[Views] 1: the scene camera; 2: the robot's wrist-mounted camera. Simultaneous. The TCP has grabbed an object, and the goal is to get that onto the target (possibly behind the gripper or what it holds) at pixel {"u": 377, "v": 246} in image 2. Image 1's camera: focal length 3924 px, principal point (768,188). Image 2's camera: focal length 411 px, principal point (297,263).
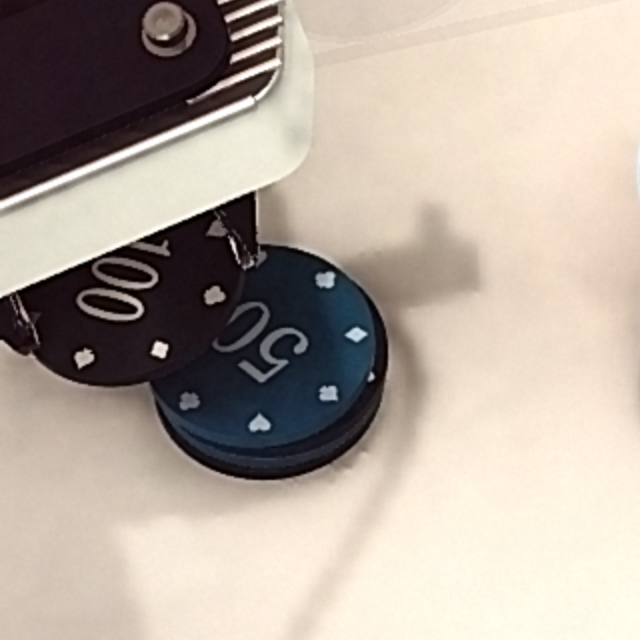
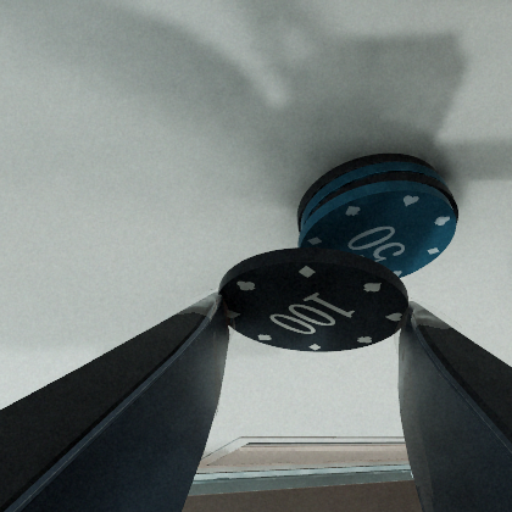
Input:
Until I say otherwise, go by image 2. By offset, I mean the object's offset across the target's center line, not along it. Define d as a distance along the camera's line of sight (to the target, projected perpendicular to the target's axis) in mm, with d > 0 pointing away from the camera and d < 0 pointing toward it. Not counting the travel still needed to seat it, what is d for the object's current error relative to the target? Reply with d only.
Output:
-10.2
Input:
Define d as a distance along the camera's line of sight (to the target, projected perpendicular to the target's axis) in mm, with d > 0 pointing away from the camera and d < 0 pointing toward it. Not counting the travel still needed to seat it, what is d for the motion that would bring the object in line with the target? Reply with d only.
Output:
10.2
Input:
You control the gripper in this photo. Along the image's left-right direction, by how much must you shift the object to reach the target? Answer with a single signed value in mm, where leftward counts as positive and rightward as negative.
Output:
-16.9 mm
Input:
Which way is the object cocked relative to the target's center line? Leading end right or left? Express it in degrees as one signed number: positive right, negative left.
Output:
+10
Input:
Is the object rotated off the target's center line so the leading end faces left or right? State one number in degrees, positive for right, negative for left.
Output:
+10
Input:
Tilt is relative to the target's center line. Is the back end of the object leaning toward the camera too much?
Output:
Yes
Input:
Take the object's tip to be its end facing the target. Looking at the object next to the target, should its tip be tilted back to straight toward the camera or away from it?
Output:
Its tip should be tilted back toward the camera.
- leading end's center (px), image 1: (128,283)
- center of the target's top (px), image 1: (258,339)
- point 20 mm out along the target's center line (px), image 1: (250,271)
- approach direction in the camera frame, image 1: [-0.04, 0.58, 0.81]
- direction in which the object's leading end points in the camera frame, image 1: [0.12, 0.53, 0.84]
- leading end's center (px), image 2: (312,302)
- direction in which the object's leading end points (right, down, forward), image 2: [0.06, -0.83, 0.56]
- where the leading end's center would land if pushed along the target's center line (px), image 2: (301,237)
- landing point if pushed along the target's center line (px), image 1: (137,341)
